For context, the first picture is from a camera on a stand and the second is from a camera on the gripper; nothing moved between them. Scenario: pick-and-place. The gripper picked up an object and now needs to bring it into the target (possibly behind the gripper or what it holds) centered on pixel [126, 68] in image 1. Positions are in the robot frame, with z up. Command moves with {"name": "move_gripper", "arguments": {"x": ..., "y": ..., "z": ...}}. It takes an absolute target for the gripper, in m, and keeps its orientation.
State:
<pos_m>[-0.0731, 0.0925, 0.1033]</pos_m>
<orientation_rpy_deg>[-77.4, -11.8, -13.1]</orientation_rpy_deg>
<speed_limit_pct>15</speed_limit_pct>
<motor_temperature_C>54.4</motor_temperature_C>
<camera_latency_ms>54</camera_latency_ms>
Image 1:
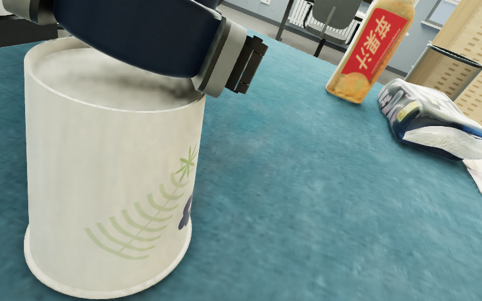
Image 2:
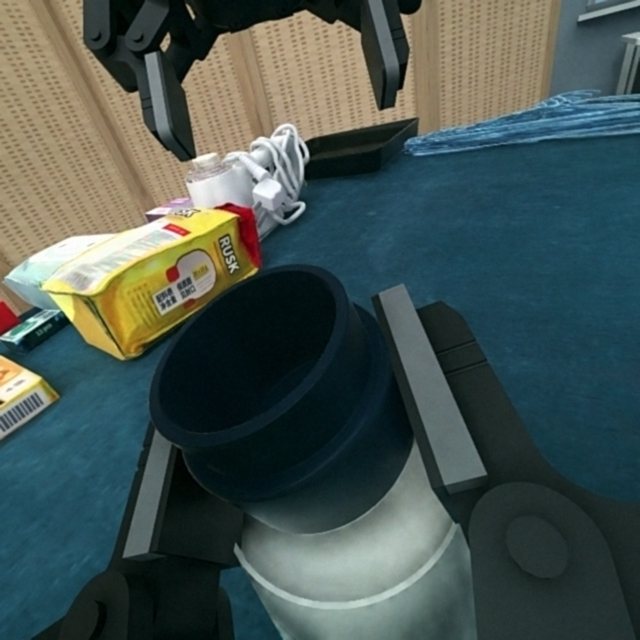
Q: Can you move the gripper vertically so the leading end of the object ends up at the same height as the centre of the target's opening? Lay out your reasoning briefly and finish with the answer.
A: Now at [-0.0731, 0.0925, 0.1033]
Move by [0.0000, 0.0000, -0.0082]
x: -0.0731 + 0.0000 = -0.0731
y: 0.0925 + 0.0000 = 0.0925
z: 0.1033 - 0.0082 = 0.0951
Answer: {"name": "move_gripper", "arguments": {"x": -0.0731, "y": 0.0925, "z": 0.0951}}
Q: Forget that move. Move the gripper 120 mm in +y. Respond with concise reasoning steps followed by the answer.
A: Now at [-0.0731, 0.0925, 0.1033]
Move by [0.0000, 0.1200, 0.0000]
x: -0.0731 + 0.0000 = -0.0731
y: 0.0925 + 0.1200 = 0.2125
z: 0.1033 + 0.0000 = 0.1033
Answer: {"name": "move_gripper", "arguments": {"x": -0.0731, "y": 0.2125, "z": 0.1033}}
